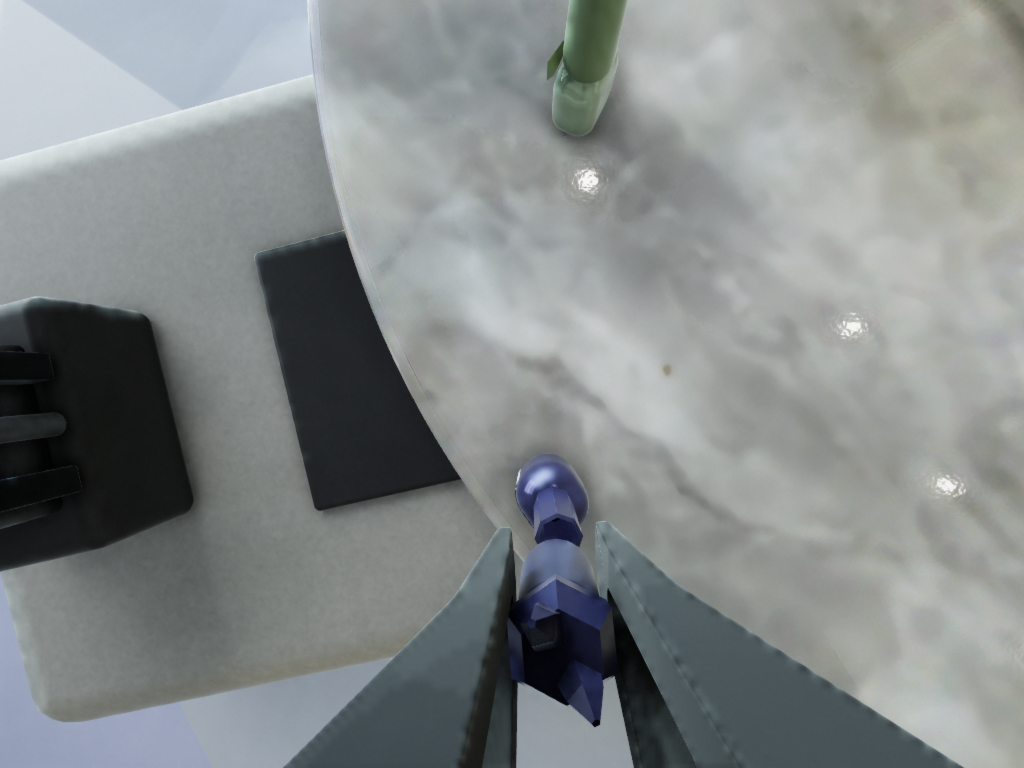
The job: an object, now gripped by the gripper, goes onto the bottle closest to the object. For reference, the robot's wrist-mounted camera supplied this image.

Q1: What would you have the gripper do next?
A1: Tilt the object's tail end 9.4 degrees to the far side, pivoting on its leading end. Move the object 2.0 mm right and 3.7 mm to the near side. Then slide it straight on.

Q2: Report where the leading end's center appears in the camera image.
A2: [557, 575]

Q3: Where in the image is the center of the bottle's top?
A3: [558, 537]

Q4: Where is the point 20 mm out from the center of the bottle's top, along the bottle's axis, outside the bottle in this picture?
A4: [562, 561]

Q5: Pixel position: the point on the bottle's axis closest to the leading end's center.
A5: [562, 562]

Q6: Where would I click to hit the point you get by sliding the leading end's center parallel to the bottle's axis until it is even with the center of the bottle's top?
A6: [554, 548]
